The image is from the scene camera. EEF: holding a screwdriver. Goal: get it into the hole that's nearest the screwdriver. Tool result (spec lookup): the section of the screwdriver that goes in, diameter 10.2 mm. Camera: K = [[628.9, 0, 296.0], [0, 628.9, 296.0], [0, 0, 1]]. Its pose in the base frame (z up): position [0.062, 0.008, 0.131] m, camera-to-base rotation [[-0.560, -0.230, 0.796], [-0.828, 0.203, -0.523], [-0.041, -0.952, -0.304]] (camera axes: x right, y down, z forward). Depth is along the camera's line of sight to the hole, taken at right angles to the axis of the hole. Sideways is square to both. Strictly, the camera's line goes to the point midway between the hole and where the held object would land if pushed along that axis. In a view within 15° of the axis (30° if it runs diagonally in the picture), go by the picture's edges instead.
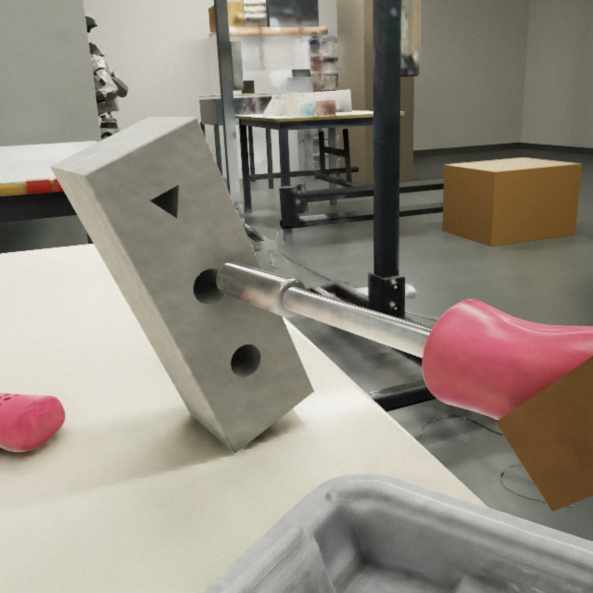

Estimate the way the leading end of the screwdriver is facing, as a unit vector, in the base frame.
[1.00, 0.00, -0.05]
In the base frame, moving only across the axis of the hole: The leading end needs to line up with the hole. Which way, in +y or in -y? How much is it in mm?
2.8 mm +y
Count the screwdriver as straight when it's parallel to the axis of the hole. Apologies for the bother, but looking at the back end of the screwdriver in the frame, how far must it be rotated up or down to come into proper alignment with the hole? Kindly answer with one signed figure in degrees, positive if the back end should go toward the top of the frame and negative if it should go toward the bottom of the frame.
-2.4°
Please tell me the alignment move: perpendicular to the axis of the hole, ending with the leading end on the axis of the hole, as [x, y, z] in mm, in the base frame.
[0.0, 2.8, -4.0]
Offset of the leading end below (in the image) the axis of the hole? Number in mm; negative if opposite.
-4.9
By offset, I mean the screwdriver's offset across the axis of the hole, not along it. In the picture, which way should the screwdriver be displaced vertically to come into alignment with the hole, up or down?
Down
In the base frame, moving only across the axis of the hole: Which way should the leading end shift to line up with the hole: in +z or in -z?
-z
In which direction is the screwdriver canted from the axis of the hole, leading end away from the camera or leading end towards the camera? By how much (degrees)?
1.8° away
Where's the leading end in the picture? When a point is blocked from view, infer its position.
(230, 278)
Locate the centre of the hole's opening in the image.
(210, 286)
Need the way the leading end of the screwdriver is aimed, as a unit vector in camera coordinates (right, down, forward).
[-0.55, -0.18, 0.81]
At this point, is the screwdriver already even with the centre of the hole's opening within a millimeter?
No
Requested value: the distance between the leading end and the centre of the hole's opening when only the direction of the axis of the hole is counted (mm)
8.7
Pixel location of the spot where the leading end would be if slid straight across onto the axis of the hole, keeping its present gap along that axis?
(223, 293)
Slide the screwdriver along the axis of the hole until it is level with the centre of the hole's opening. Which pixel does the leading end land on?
(217, 272)
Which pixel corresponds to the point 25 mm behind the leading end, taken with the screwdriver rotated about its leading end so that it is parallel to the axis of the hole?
(275, 297)
